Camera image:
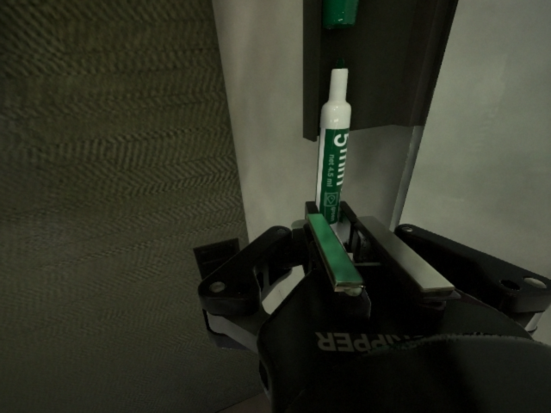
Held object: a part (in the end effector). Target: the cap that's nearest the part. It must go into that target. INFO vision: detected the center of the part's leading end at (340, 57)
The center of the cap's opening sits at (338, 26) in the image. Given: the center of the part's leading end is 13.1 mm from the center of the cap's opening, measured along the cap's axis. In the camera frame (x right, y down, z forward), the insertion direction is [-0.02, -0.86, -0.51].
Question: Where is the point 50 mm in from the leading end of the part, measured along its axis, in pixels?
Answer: (332, 151)

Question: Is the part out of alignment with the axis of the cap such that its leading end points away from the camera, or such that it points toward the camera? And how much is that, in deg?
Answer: away, 2°

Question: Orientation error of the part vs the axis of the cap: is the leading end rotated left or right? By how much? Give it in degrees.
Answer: left, 1°

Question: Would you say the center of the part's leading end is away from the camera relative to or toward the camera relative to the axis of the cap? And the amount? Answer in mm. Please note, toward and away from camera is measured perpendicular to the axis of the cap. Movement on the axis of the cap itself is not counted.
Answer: Unclear from this view: probably between 0 mm and 13 mm away. A closer look or another angle would help.
